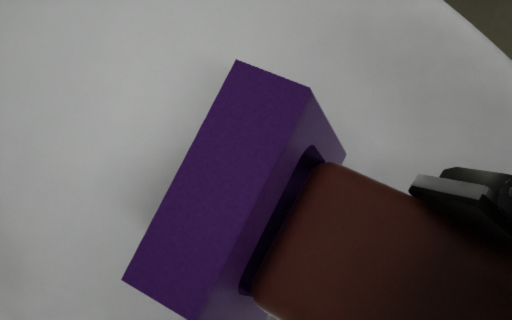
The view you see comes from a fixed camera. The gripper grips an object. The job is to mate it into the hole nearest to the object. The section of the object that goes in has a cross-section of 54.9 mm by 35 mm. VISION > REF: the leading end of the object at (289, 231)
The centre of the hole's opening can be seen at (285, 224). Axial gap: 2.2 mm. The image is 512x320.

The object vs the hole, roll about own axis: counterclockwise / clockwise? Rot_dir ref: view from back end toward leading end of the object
Clockwise
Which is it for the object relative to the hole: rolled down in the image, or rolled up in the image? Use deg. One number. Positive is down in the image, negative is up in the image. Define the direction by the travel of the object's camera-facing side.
-2.5
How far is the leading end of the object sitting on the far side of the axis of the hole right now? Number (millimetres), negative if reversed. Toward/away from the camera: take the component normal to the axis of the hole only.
1.5
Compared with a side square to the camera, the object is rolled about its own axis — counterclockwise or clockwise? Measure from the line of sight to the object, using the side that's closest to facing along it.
Clockwise
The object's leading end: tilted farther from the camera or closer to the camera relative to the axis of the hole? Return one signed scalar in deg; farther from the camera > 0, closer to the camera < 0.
1.3
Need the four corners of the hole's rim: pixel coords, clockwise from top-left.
(309, 138), (328, 166), (263, 298), (232, 293)
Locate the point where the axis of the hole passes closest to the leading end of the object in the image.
(290, 226)
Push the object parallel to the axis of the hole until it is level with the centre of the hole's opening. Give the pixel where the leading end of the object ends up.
(284, 229)
